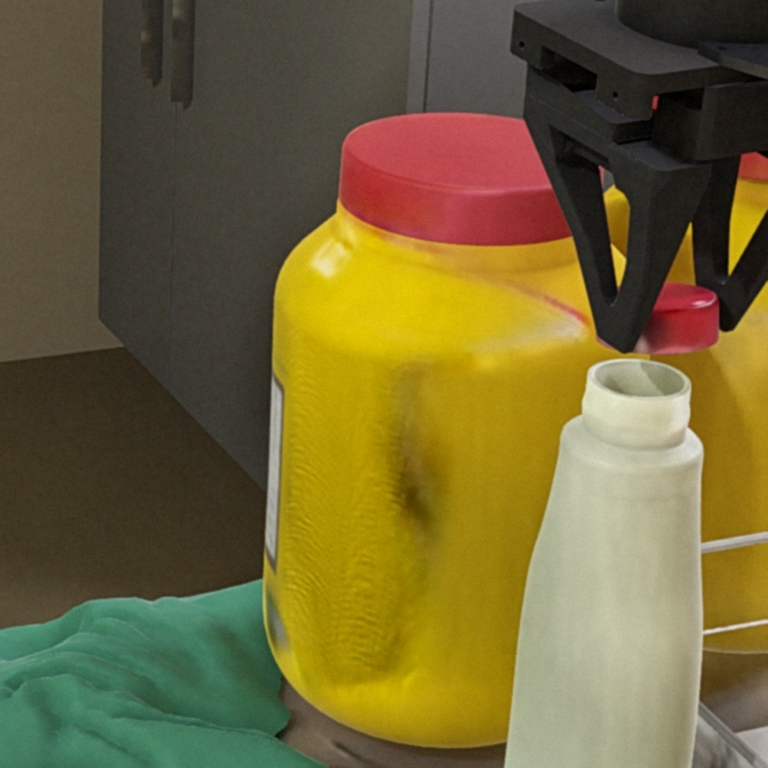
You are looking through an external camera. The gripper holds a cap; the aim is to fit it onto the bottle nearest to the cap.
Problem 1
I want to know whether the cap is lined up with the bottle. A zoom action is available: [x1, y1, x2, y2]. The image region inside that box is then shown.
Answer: [540, 230, 750, 440]
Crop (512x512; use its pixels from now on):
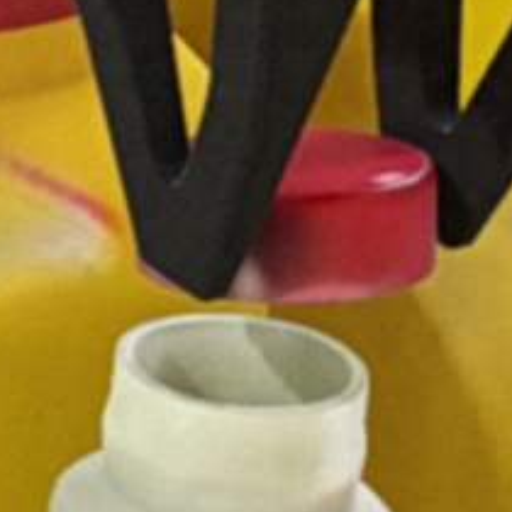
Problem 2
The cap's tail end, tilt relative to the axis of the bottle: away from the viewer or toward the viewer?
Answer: Away
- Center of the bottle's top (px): (242, 361)
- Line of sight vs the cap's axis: 74 degrees
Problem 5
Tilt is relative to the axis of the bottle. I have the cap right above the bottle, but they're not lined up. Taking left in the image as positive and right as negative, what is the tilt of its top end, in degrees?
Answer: 6°
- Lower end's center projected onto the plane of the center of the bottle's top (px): (272, 380)
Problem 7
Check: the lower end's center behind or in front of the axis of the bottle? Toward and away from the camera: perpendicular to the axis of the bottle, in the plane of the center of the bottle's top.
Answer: In front
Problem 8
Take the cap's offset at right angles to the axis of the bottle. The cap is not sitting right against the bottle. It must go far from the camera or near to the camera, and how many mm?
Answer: Far from the camera, by 5.0 mm.
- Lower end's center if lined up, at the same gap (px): (255, 245)
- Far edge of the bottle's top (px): (248, 313)
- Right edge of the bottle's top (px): (369, 376)
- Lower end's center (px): (285, 263)
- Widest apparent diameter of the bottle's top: 252 px
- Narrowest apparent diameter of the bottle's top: 97 px
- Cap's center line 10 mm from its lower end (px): (286, 188)
